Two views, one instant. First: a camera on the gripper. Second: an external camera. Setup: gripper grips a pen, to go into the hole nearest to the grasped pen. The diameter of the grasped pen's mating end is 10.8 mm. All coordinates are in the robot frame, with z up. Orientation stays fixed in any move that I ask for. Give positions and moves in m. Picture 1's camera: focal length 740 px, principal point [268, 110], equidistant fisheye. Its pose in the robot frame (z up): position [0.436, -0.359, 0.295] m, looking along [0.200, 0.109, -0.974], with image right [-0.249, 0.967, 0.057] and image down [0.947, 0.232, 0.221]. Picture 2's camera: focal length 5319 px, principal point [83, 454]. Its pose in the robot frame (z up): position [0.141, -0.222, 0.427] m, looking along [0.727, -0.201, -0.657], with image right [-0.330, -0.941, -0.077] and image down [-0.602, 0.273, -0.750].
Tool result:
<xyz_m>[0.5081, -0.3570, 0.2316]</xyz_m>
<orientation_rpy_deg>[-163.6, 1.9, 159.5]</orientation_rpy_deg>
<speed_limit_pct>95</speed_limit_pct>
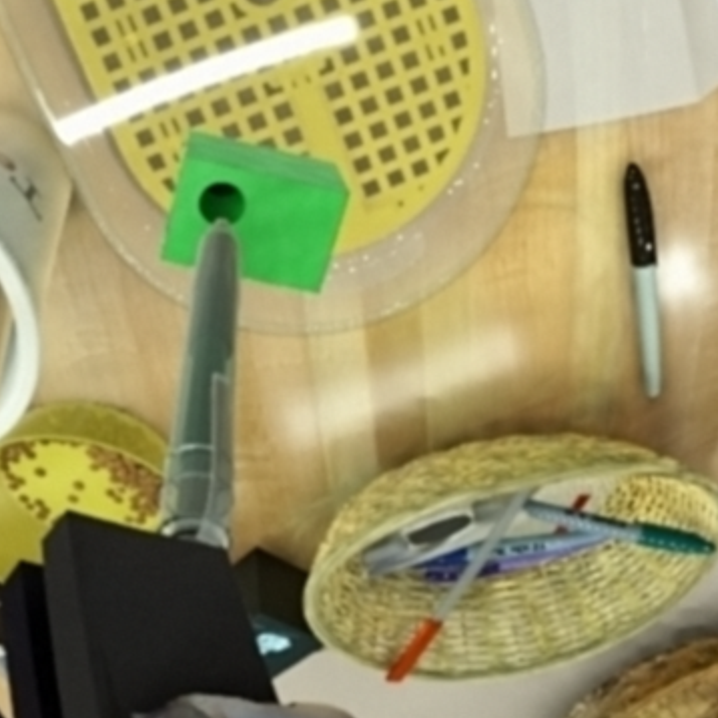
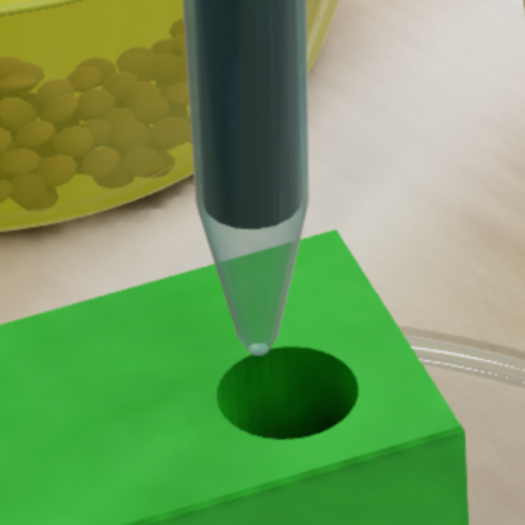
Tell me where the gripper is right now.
[0.5081, -0.3570, 0.2316]
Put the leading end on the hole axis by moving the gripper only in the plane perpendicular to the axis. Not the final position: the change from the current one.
[-0.0044, -0.0011, 0.0000]
